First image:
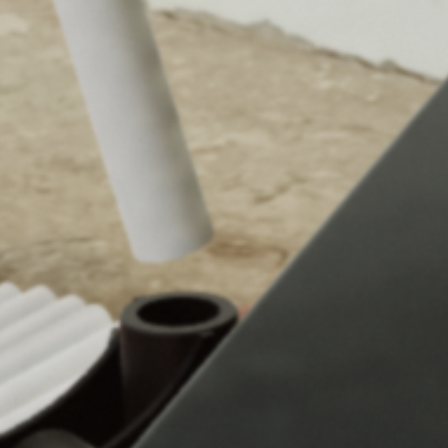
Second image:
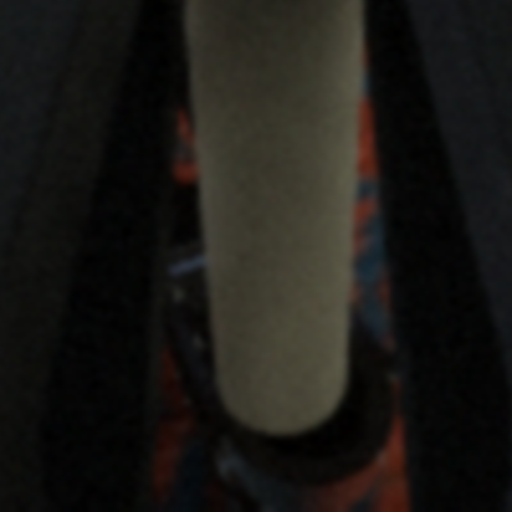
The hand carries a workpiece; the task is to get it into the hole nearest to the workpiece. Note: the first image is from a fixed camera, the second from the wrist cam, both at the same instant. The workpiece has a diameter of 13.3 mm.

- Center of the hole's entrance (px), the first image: (178, 312)
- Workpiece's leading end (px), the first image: (173, 243)
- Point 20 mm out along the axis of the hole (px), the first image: (171, 195)
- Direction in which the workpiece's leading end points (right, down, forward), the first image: [0.30, 0.91, 0.30]
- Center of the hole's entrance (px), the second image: (311, 405)
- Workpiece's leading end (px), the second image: (281, 379)
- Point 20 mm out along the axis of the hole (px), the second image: (312, 370)
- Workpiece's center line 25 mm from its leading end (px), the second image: (279, 274)
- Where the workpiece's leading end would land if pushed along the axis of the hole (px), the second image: (282, 401)
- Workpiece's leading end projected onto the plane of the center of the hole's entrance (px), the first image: (178, 319)
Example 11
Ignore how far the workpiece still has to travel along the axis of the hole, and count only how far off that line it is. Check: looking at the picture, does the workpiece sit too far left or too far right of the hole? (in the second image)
Too far left
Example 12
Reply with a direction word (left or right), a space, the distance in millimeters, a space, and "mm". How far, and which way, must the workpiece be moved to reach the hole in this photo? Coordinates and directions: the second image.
right 3.2 mm
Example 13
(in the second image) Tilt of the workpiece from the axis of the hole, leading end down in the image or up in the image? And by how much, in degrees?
13 deg down
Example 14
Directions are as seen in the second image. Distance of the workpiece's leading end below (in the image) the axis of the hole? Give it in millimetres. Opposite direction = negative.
-0.5
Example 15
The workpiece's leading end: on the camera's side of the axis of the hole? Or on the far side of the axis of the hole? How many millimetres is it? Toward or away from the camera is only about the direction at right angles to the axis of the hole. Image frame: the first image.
3.2 mm to the camera's side
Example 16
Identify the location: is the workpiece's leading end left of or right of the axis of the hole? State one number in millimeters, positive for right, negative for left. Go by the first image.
-0.1
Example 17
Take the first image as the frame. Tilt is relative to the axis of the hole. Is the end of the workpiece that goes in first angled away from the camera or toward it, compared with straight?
away
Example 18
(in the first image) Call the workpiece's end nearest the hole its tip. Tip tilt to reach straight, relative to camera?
2° toward the camera.
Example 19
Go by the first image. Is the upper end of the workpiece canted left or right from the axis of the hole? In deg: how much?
13 deg left
